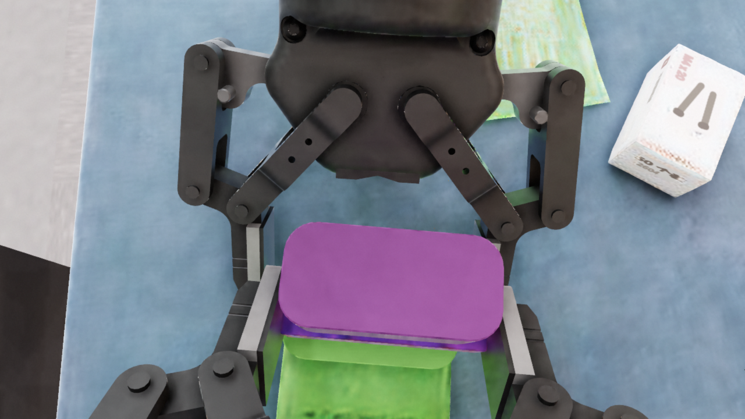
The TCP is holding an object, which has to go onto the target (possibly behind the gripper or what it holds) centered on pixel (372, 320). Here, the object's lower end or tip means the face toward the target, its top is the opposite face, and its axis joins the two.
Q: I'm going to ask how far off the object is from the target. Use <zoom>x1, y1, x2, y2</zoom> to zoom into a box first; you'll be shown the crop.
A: <zoom>140, 19, 540, 419</zoom>
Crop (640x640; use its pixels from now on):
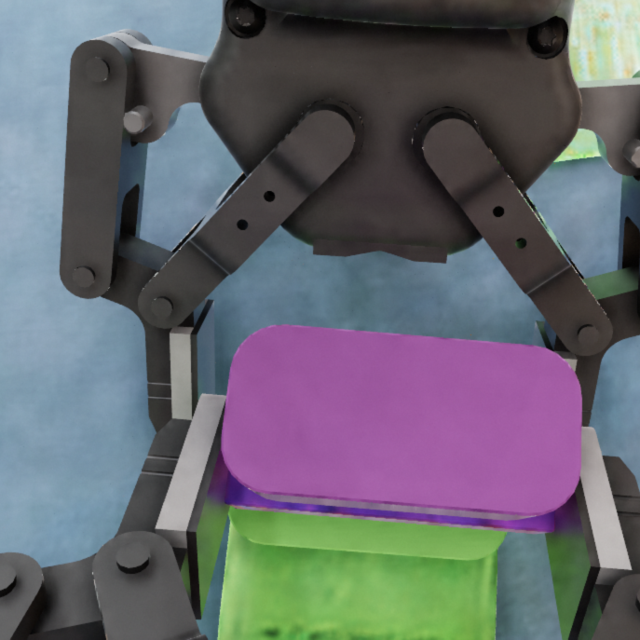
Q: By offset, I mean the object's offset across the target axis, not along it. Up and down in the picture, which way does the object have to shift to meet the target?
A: Down
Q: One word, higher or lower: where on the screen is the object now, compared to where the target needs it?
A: higher
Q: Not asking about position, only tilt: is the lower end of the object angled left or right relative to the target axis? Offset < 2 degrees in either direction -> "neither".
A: neither
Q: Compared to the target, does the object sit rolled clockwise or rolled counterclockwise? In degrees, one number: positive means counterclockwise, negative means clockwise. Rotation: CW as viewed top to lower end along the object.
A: 0
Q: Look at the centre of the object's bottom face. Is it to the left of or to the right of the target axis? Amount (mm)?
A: Right, 4.3 mm
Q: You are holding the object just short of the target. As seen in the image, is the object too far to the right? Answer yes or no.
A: Yes
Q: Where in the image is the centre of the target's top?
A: (371,482)
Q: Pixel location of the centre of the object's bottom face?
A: (391,445)
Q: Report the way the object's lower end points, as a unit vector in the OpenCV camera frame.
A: [-0.02, 0.27, 0.96]
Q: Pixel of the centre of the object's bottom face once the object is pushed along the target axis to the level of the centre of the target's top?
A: (390,446)
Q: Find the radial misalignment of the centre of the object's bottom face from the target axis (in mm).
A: 8.9 mm
